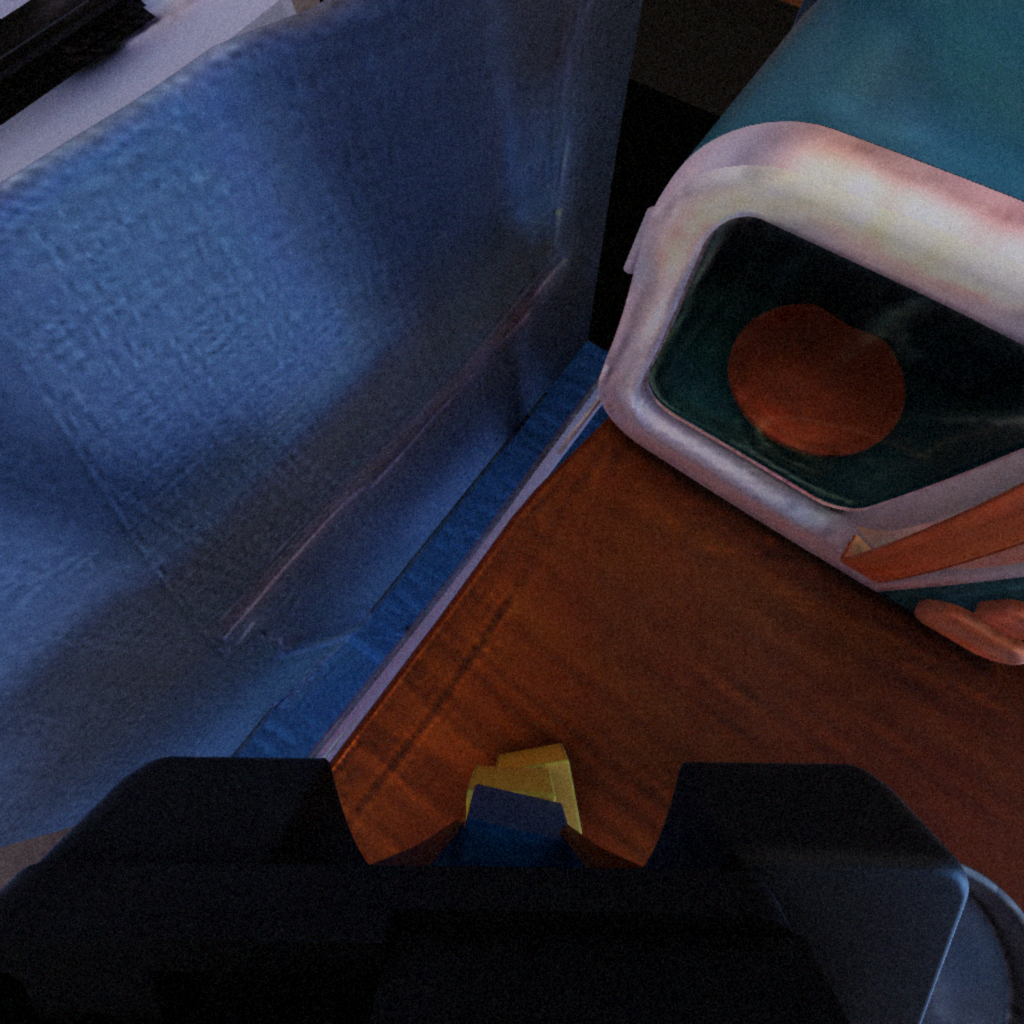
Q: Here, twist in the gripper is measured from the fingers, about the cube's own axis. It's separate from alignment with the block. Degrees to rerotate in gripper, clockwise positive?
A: -11°
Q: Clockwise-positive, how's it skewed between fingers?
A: +11°
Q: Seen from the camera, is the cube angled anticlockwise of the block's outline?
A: No
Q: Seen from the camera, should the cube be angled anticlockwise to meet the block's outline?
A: Yes
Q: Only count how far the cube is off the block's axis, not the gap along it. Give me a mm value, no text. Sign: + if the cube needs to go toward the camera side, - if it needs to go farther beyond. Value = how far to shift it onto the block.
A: -0.6
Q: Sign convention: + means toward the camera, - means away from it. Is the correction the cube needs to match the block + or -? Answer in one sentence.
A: The correction is -.
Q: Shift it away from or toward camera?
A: Away
